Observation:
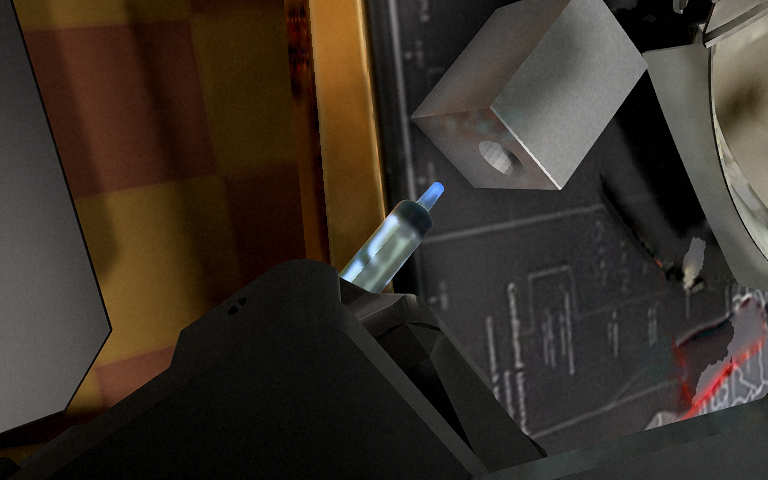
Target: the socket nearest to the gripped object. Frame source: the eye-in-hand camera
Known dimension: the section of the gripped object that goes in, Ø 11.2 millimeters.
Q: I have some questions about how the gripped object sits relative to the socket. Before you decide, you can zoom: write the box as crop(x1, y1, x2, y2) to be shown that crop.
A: crop(350, 70, 610, 330)
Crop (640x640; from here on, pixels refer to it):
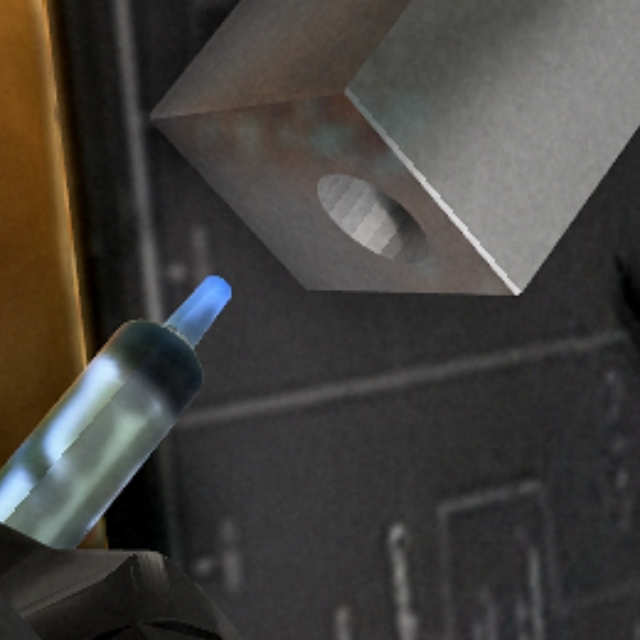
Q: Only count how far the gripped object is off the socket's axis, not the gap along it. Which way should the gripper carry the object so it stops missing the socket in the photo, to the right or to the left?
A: It should carry it to the right.
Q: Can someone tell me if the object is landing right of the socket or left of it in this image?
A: It's landing left of it.
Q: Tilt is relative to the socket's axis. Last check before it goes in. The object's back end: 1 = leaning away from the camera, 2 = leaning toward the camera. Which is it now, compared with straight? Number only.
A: 2
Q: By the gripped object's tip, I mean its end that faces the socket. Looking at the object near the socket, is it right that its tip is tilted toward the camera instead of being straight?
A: No
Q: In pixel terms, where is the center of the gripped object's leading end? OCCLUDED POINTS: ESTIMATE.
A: (220, 285)
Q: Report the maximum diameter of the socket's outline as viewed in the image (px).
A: 132
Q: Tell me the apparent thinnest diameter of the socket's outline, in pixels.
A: 56
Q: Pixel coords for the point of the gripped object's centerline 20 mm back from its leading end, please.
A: (122, 405)
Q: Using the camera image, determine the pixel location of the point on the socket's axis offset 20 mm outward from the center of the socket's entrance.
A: (275, 350)
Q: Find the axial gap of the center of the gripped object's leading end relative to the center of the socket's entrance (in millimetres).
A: 17.8
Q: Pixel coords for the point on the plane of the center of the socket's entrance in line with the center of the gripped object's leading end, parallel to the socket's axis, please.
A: (307, 170)
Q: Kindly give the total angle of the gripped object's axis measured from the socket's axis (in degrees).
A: 13
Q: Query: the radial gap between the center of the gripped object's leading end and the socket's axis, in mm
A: 9.4
